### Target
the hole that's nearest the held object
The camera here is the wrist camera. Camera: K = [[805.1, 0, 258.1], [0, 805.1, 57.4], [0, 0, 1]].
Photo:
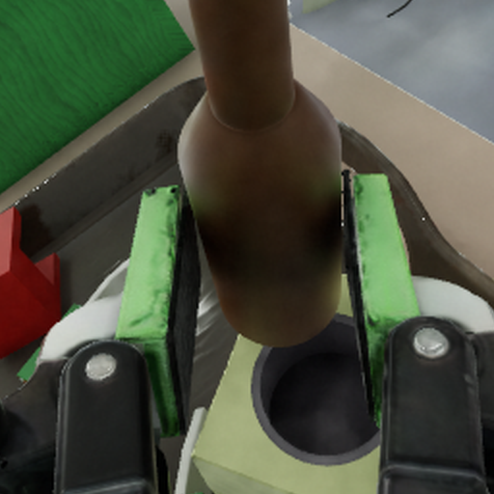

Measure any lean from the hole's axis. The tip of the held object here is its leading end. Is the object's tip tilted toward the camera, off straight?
No.
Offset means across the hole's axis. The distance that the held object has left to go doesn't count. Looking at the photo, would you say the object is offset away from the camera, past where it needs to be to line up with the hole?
Yes
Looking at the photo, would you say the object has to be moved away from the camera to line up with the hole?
No
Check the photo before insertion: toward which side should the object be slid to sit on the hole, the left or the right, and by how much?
The right, 6.4 mm
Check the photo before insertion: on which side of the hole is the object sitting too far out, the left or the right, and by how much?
The left, 6.4 mm
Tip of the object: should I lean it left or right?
Right.
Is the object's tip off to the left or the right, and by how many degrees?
The left, 1.7°
